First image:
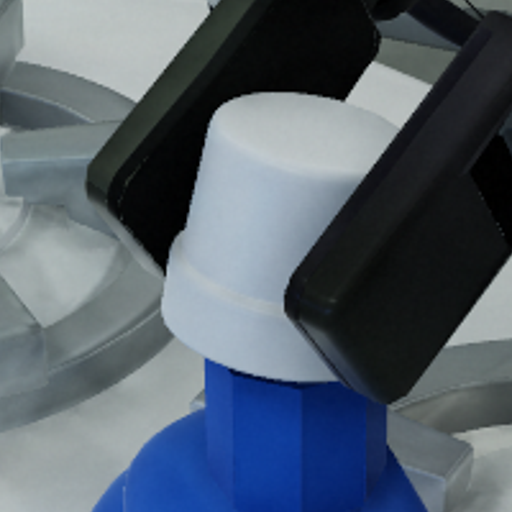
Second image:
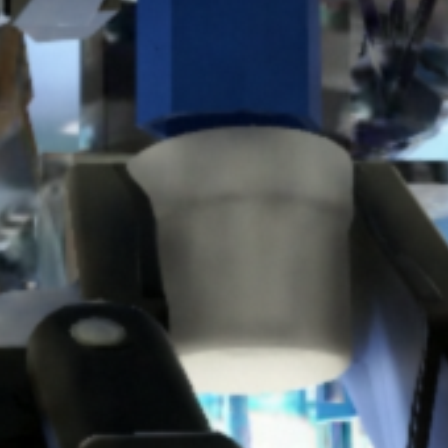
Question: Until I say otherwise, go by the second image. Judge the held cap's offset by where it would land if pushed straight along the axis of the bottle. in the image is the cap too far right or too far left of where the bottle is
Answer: too far right
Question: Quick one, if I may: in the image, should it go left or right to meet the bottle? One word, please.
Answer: left
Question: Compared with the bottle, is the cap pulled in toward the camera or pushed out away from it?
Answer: Pushed out
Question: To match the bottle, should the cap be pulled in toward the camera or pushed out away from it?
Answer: Pulled in
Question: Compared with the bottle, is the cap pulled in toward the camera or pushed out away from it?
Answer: Pushed out
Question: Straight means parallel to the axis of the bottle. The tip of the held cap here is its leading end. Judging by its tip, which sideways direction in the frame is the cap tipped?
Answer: Left
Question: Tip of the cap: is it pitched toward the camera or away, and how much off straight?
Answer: Away, 12.9°
